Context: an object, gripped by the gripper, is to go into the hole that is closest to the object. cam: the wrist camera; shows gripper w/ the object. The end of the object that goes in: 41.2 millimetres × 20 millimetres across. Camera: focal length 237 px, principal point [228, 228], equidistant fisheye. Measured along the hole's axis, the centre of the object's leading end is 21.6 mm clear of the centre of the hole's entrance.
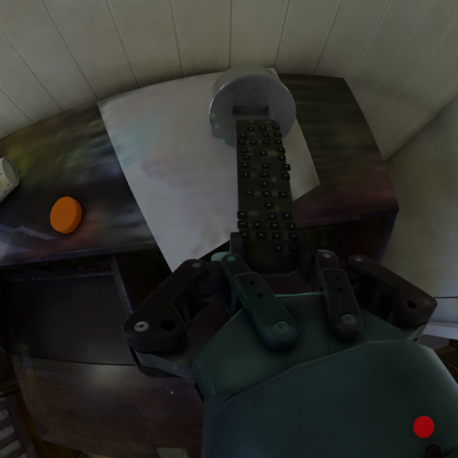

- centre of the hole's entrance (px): [253, 115]
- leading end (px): [256, 125]
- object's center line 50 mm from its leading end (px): [260, 165]
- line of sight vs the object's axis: 42.9°
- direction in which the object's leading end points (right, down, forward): [-0.01, -0.92, 0.38]
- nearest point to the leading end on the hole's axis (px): [256, 125]
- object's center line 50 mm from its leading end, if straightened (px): [265, 153]
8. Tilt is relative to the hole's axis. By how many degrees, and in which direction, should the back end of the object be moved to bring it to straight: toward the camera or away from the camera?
13.7°, toward the camera
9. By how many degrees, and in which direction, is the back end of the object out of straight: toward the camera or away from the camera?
13.7°, away from the camera
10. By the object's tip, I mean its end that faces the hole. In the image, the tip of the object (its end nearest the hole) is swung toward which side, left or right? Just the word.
right
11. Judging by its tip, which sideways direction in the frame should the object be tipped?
Left
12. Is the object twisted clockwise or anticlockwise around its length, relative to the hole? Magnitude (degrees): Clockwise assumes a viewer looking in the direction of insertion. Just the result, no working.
anticlockwise, 0.7°
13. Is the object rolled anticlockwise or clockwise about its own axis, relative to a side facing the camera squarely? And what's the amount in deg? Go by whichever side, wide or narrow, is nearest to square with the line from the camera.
clockwise, 9.9°
